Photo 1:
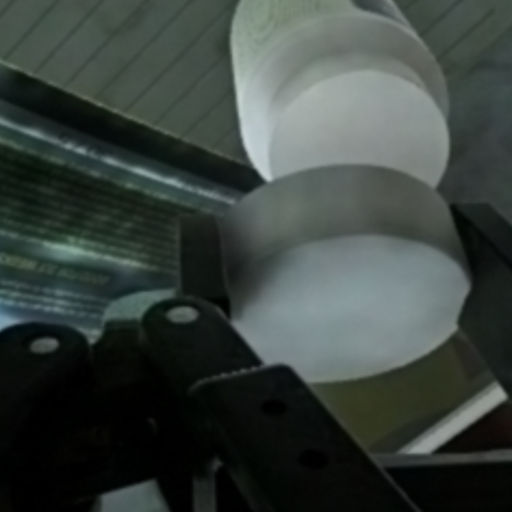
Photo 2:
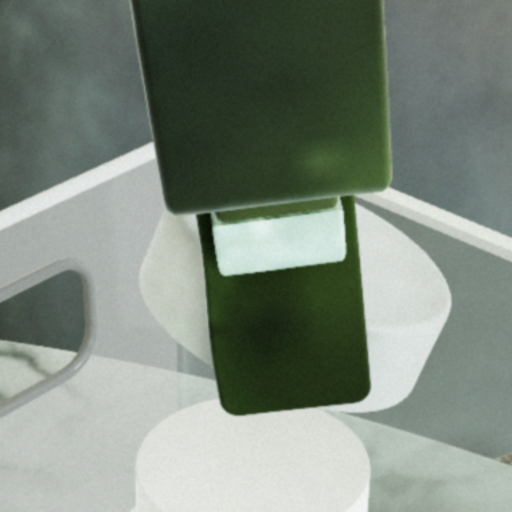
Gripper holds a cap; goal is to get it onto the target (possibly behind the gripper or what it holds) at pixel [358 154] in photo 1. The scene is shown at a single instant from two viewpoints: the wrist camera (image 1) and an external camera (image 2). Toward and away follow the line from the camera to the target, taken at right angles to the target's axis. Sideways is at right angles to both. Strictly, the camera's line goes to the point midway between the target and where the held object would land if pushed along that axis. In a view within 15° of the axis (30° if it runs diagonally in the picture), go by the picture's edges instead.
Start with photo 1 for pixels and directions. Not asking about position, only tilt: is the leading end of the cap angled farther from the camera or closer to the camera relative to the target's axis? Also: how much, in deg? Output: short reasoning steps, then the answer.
If it were straight, the cap would be seen about 32° from end-on
It's seen about 52° from end-on
Its tail end leans 52 - 32 = 20° farther from the camera, so its leading end points closer to the camera
=> closer, 20°
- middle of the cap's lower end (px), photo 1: (328, 248)
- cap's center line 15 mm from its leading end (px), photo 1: (341, 313)
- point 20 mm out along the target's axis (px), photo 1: (375, 195)
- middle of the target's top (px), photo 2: (252, 462)
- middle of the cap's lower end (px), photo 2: (278, 324)
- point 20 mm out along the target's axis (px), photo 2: (255, 367)
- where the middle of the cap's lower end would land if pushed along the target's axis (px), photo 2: (272, 503)
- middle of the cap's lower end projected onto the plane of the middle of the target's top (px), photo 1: (306, 166)
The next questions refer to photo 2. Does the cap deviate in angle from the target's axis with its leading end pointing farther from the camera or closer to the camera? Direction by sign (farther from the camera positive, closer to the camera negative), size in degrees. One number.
-4
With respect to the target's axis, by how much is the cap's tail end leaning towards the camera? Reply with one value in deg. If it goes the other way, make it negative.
-4
